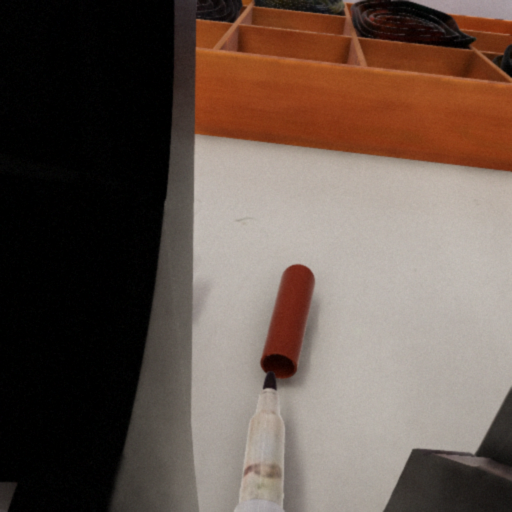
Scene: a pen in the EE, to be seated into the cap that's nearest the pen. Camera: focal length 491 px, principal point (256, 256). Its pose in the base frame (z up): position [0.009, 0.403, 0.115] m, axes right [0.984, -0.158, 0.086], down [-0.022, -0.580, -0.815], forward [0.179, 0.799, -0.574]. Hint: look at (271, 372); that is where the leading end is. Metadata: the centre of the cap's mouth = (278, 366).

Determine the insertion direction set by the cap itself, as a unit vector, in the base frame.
[0.36, 0.93, 0.03]
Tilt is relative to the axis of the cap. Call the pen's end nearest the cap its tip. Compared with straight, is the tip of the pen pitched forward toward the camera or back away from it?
The tip is pitched back away from the camera.
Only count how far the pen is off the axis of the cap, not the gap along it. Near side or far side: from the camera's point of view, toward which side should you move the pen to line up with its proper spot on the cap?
Far side
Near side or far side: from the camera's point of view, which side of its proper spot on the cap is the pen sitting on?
Near side
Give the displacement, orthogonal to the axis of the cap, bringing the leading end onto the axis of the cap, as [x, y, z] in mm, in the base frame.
[1.0, 0.0, -11.4]
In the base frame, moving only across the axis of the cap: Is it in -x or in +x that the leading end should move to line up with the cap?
+x
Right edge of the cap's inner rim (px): (294, 370)
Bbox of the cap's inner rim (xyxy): [263, 355, 294, 377]
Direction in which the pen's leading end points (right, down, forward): [0.08, -0.55, 0.83]
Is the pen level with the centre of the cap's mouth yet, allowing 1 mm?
No
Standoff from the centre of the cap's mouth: 0.0124 m
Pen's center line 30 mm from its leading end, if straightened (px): (244, 483)
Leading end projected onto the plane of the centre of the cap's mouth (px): (279, 338)
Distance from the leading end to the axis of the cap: 0.0115 m
